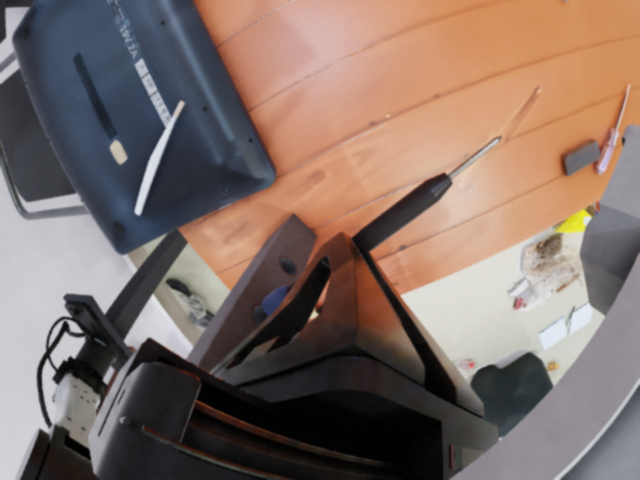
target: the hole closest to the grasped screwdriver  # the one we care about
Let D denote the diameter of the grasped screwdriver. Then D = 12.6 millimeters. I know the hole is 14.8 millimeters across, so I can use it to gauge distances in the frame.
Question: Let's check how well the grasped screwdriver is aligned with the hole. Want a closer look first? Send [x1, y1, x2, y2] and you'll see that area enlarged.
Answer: [220, 250, 320, 350]
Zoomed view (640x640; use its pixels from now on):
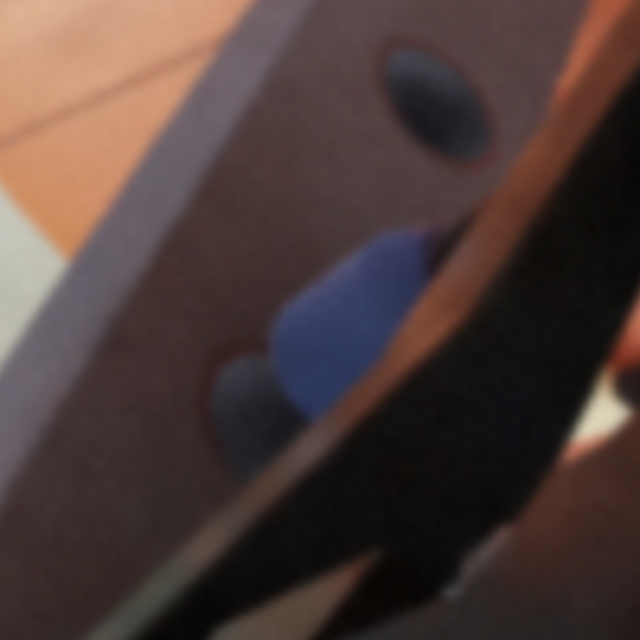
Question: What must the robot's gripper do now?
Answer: Swing the grasped screwdriver's tail end 2° toward the top of the picture and 3° to the far side, pivoting on its leading end. Move the grasped screwdriver 1.8 mm toward the bottom of the picture. Then slide it straight in.
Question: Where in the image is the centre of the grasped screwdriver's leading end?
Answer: x=324, y=374
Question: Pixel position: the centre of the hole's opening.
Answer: x=284, y=431
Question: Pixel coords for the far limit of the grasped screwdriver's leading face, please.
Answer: x=365, y=342
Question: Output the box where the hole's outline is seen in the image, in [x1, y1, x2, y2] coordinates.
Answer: [211, 355, 354, 511]
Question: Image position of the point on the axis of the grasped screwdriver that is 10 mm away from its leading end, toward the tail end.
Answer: x=399, y=321
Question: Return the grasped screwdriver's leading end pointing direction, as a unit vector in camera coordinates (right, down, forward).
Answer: [-0.69, 0.55, 0.47]
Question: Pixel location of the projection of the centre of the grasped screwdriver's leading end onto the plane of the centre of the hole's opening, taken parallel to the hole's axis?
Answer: x=273, y=413
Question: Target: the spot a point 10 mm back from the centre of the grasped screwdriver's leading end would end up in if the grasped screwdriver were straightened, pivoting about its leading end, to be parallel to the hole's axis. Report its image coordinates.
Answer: x=399, y=314
